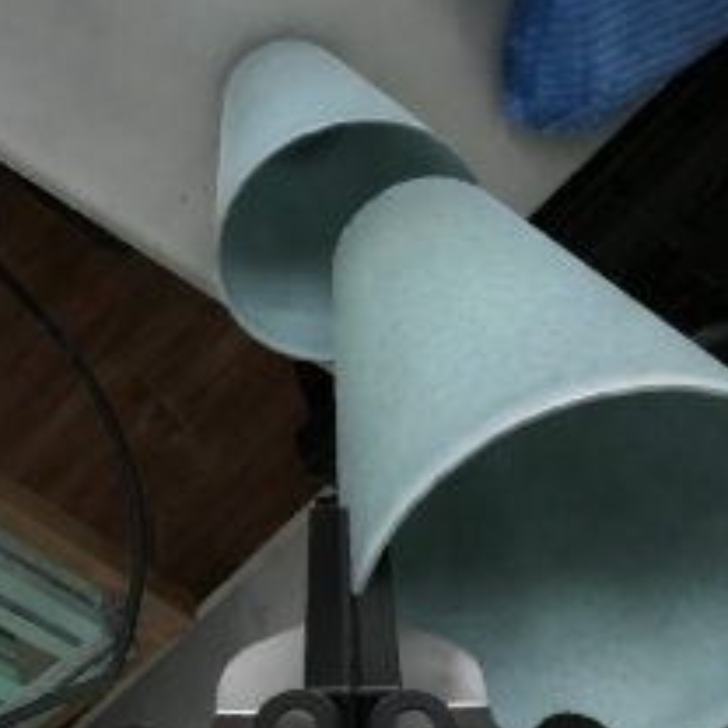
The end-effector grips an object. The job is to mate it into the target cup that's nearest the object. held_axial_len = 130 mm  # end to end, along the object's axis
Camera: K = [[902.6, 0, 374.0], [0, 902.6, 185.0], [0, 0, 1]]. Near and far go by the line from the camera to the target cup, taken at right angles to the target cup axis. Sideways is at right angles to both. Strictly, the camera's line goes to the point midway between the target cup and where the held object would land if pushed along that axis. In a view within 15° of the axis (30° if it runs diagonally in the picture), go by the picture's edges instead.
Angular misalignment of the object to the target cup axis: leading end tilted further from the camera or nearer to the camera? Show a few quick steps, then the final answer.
If it were straight, the object would be seen about 36° from end-on
It's seen about 30° from end-on
Its back end leans 36 - 30 = 6° nearer to the camera, so its leading end points further from the camera
Answer: Further
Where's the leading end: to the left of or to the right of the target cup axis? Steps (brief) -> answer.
Leading end at [424, 262], target cup at [355, 248]
Gap along the axis ≈ 21.1 mm
Pushed straight in, it lands at [405, 227]
Its miss has a component of 53.6 px to the right
Scale that way ≈ 3.16 px/mm
Offset = 53.6 / 3.16 = 17.0 mm
Answer: Right
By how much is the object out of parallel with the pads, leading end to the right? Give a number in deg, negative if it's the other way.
-8
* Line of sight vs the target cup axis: 34°
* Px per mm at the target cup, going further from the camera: 2.6
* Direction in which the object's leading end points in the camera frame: [-0.18, -0.37, 0.91]
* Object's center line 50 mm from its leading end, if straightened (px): [484, 366]
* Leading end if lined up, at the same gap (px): [371, 284]
